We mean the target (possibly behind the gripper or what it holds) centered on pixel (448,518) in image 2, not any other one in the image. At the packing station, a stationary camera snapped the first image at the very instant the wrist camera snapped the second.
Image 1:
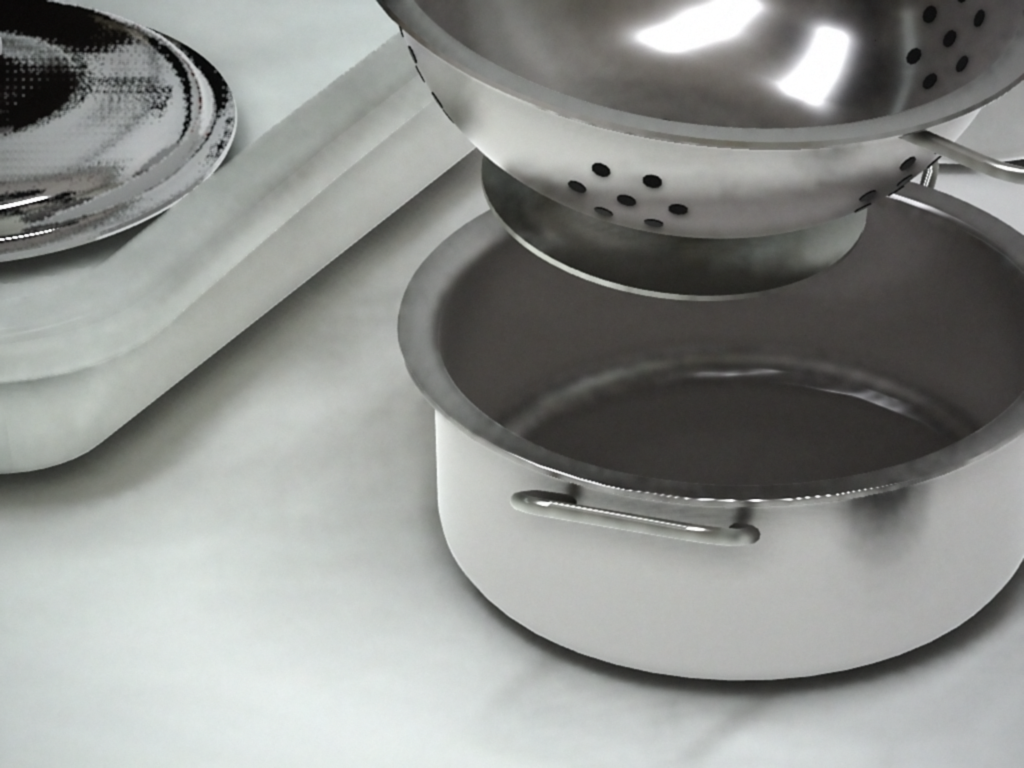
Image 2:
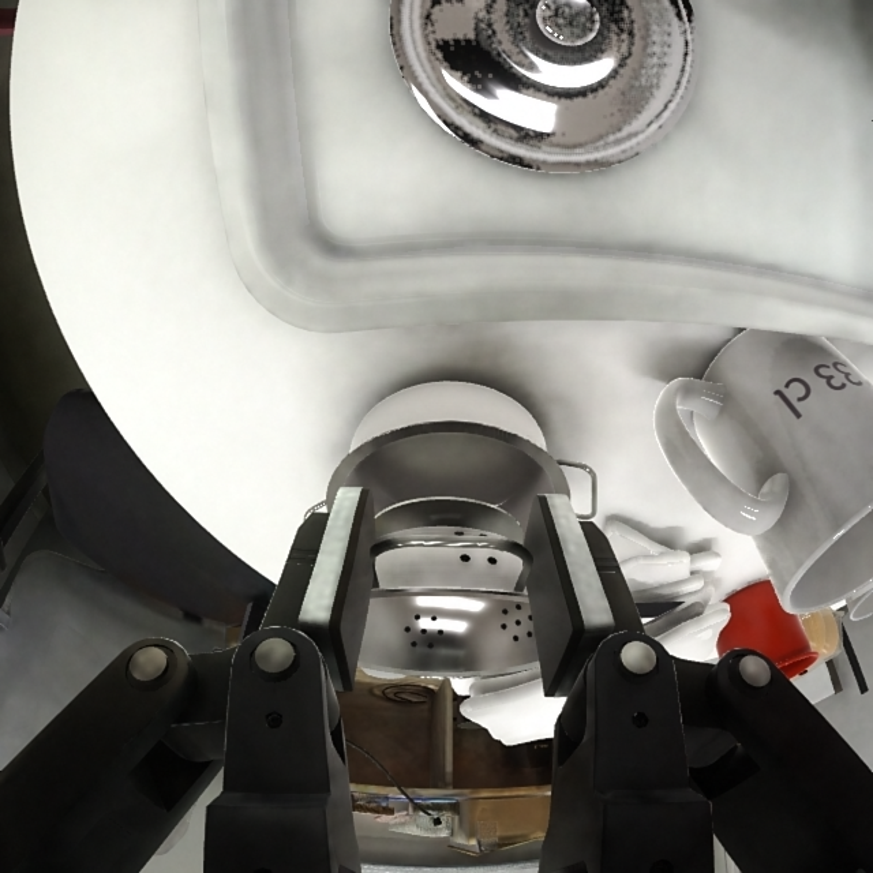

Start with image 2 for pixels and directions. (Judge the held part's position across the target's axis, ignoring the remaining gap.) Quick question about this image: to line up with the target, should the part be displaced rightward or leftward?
It should be displaced rightward.

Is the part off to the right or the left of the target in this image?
The left

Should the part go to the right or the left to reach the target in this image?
The right

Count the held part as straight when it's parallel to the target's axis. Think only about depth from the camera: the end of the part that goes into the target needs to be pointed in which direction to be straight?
Away from the camera

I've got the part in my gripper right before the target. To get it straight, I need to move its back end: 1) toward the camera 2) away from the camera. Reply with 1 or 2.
1

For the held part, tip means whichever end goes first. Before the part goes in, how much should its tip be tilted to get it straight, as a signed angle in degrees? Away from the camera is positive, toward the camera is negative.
+8°

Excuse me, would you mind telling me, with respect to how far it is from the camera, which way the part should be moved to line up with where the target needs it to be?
Farther from the camera
